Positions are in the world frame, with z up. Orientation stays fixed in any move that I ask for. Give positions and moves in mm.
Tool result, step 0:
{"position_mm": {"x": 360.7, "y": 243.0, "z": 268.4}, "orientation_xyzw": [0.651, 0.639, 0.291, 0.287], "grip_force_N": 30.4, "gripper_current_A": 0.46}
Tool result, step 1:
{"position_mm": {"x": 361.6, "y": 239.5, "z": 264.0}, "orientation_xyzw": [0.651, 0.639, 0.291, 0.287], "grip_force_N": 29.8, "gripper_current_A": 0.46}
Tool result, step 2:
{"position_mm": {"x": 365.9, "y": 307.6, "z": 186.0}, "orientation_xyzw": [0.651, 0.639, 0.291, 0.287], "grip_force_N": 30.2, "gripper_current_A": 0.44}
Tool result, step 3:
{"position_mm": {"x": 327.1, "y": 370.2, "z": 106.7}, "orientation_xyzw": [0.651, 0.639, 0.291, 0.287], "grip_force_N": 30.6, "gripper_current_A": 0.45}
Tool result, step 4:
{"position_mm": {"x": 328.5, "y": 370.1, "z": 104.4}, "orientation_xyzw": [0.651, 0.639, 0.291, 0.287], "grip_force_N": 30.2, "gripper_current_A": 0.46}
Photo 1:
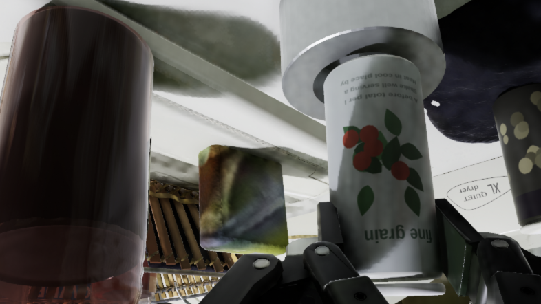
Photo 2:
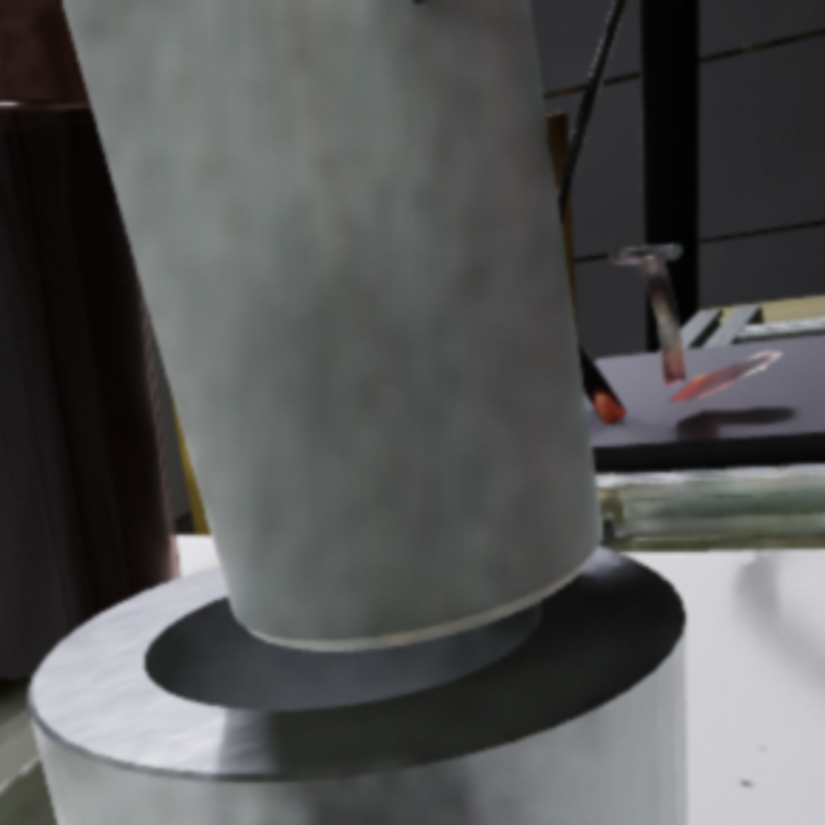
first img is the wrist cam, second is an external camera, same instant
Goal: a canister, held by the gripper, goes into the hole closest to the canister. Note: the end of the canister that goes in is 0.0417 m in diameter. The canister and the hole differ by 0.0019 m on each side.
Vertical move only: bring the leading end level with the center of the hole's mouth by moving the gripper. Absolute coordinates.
{"x": 328.5, "y": 370.1, "z": 100.8}
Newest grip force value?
30.2 N
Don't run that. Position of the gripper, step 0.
{"x": 360.7, "y": 243.0, "z": 268.4}
